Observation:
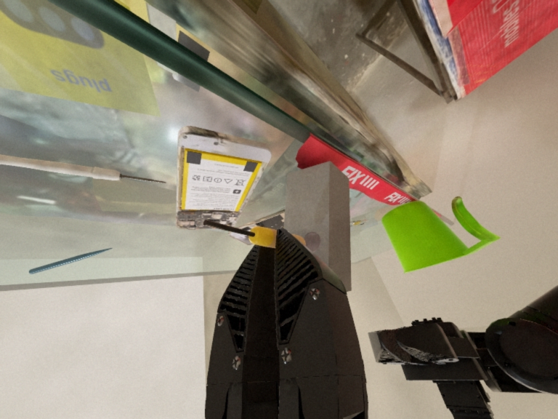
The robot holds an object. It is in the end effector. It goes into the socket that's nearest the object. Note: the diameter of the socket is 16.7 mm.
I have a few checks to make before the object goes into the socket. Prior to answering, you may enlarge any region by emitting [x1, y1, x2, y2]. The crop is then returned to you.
[270, 210, 370, 310]
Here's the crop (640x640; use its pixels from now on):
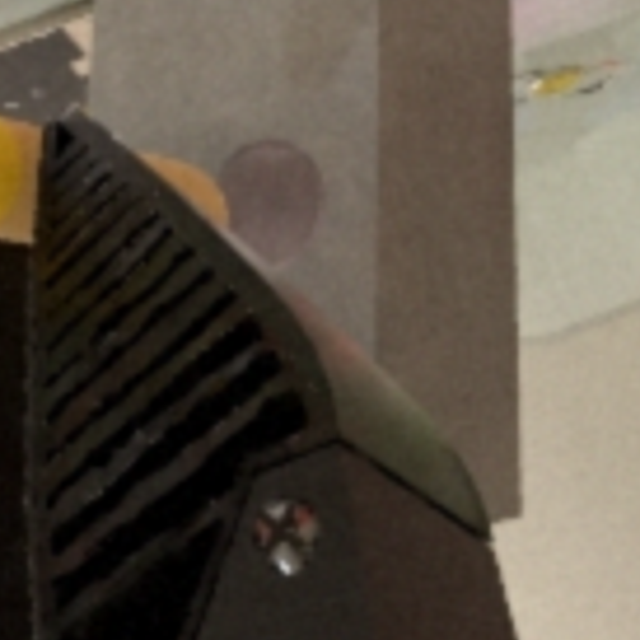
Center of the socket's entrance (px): x=266, y=204
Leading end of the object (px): x=193, y=215
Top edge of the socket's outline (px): x=275, y=146
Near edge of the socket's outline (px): x=318, y=213
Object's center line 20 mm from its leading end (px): x=119, y=201
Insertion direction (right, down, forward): [0.66, 0.23, 0.72]
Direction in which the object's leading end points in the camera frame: [0.55, 0.24, 0.80]
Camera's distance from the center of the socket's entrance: 17.1 cm
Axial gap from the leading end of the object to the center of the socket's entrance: 12.2 mm
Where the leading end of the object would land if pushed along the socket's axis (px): x=242, y=223
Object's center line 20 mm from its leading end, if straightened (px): x=102, y=200

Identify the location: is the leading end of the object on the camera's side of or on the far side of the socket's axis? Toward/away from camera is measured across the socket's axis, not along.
Far side

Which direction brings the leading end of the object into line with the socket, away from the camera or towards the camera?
Towards

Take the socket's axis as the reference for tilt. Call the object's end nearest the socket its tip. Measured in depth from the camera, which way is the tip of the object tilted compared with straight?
Away from the camera

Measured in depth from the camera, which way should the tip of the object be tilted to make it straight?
Toward the camera
